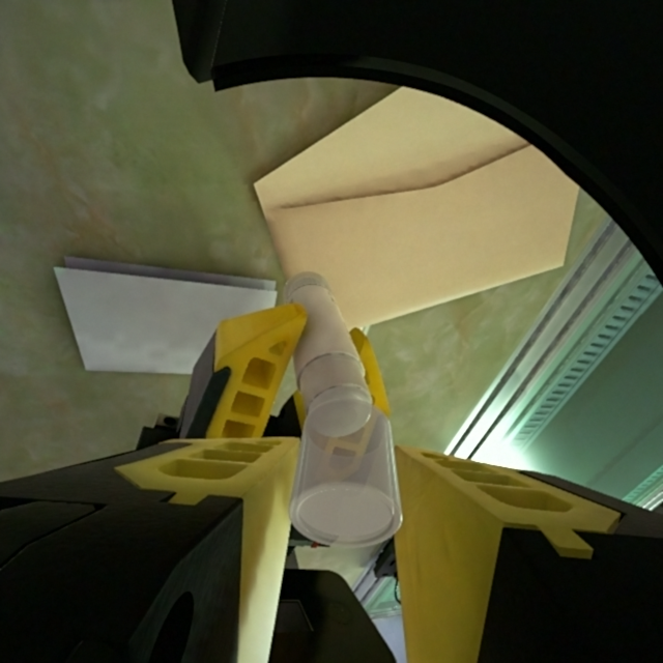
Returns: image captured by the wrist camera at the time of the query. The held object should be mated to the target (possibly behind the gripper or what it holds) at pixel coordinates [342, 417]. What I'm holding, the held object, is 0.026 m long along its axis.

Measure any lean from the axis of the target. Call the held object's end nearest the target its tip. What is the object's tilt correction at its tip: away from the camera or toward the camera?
The tip needs 6° toward the camera.

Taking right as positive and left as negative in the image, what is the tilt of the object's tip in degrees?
15°

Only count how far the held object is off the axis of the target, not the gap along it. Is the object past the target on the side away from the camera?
No

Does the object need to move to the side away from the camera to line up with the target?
Yes

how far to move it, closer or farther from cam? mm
farther, 3.6 mm
